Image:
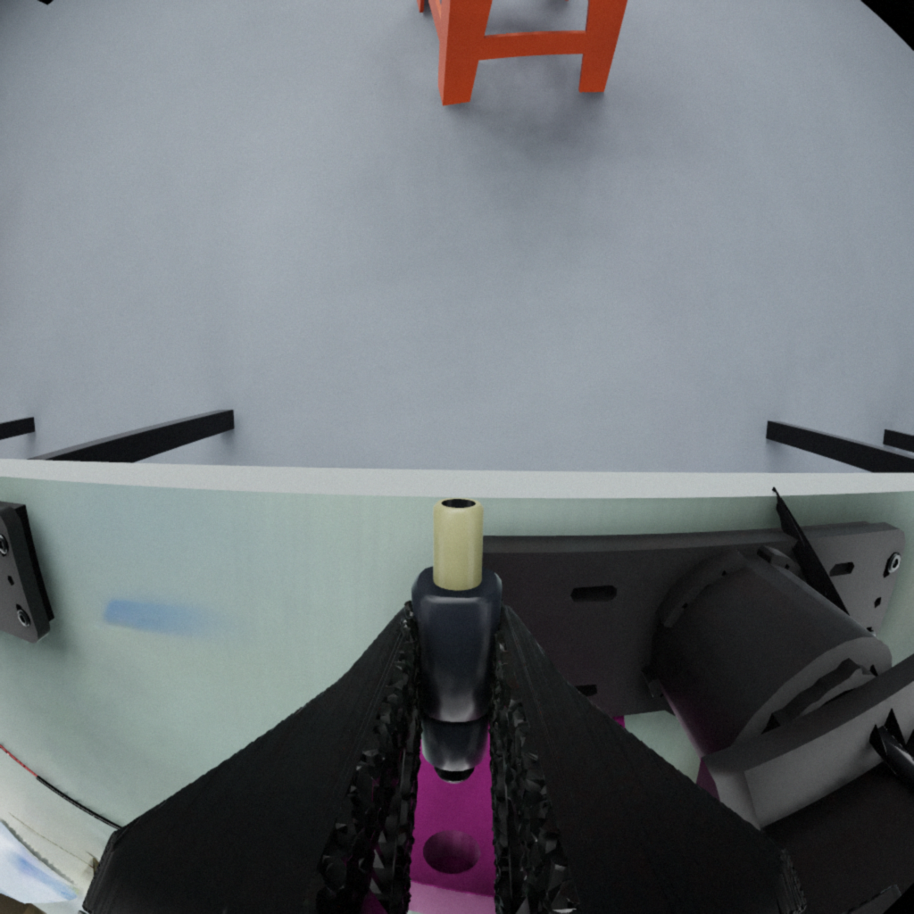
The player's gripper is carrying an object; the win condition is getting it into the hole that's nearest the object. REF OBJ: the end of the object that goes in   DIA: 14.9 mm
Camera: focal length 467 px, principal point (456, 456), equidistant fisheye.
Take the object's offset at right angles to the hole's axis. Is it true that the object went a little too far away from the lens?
Yes
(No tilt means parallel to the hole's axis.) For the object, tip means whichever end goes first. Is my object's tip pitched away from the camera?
No.
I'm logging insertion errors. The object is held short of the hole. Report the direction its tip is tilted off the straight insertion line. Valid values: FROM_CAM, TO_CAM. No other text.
TO_CAM
